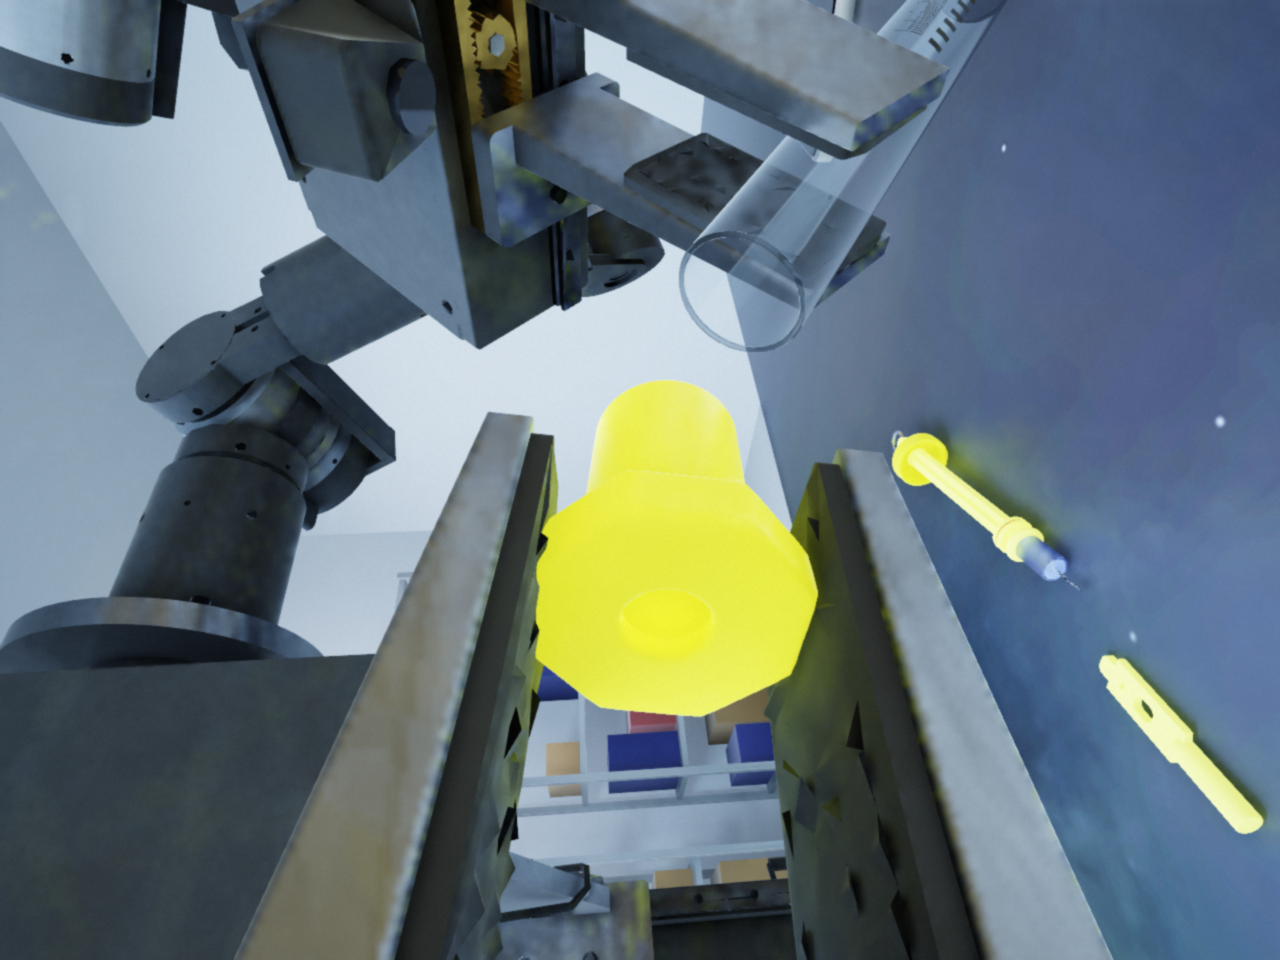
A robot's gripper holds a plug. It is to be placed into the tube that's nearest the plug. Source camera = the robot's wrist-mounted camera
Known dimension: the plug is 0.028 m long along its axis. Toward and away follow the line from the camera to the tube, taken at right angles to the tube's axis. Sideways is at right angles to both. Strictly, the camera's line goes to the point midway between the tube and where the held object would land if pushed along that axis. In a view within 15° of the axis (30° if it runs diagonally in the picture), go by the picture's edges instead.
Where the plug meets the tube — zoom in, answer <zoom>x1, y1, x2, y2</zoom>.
<zoom>290, 80, 890, 680</zoom>
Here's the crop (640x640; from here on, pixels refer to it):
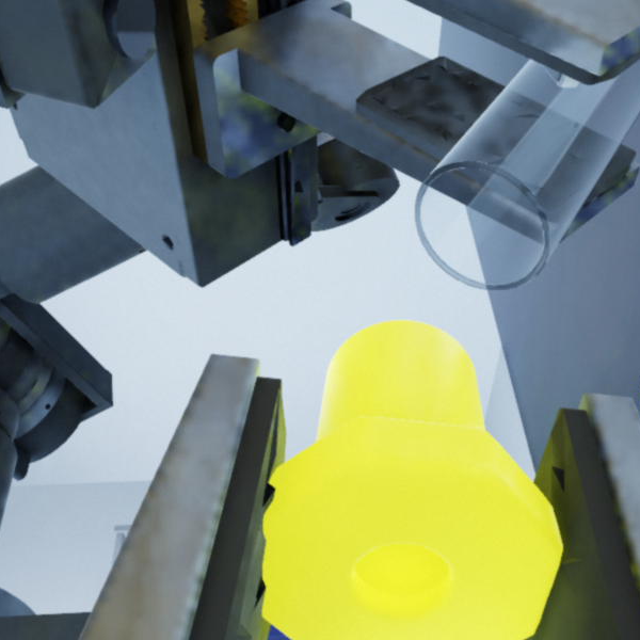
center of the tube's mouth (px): (478, 231)
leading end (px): (400, 385)
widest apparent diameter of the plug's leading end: 150 px
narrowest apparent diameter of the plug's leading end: 127 px
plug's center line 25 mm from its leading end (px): (401, 550)
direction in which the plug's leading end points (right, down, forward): [0.03, -0.57, 0.82]
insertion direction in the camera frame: [0.48, -0.68, 0.55]
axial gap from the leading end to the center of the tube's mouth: 28.3 mm
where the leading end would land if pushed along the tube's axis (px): (503, 239)
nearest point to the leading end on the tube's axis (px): (373, 373)
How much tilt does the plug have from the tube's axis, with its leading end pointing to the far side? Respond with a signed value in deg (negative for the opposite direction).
26
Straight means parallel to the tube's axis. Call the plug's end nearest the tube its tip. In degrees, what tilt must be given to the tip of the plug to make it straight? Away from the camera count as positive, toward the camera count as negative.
-26°
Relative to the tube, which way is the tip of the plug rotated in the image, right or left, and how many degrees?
Left, 17 degrees
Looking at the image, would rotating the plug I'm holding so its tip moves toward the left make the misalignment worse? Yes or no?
Yes
